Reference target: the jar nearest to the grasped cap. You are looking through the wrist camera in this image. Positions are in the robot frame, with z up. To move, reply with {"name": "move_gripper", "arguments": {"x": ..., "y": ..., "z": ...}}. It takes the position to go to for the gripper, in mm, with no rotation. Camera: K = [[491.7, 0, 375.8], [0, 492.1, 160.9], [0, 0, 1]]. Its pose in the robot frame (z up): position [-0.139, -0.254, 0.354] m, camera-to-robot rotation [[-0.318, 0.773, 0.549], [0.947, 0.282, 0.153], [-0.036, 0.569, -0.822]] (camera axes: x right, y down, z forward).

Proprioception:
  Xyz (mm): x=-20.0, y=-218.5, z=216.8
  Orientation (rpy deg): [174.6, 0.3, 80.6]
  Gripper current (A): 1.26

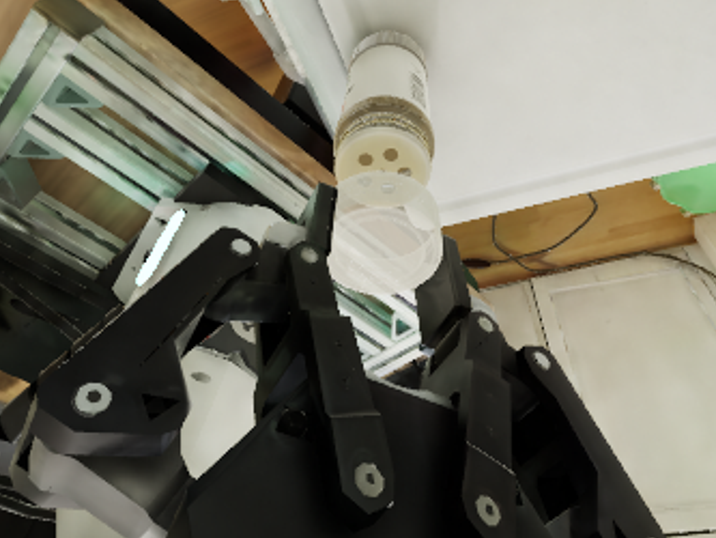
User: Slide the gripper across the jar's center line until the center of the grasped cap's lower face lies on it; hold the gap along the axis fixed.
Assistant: {"name": "move_gripper", "arguments": {"x": -24.9, "y": -219.9, "z": 216.8}}
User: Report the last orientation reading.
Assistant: [174.6, 0.3, 80.6]
